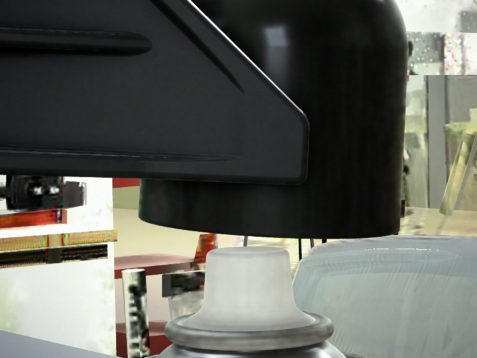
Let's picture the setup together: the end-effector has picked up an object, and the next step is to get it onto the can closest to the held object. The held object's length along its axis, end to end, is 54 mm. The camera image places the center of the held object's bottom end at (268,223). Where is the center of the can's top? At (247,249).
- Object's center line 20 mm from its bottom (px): (273,123)
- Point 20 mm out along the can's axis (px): (245,146)
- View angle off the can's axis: 84°
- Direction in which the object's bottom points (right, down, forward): [-0.05, 1.00, 0.07]
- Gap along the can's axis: 4 mm
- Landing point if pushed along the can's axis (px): (269,245)
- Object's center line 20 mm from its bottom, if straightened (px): (266,123)
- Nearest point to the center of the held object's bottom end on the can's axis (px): (246,227)
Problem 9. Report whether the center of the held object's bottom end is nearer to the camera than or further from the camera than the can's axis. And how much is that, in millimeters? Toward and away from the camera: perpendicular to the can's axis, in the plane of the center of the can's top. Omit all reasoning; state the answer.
9 mm further
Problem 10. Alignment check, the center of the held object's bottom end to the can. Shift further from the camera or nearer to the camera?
Nearer
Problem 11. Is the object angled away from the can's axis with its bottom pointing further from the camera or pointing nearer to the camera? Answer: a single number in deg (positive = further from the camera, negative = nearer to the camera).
1
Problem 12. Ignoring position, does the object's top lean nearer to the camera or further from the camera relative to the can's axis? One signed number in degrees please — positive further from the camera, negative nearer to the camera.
-1
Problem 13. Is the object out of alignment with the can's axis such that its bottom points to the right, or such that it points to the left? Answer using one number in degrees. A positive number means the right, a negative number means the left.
-4
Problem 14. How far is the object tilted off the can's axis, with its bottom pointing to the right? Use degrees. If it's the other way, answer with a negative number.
-4
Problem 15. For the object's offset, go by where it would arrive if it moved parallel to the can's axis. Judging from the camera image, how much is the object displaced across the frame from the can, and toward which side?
4 mm toward the right
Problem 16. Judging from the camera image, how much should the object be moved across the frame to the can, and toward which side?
4 mm toward the left
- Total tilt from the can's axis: 4°
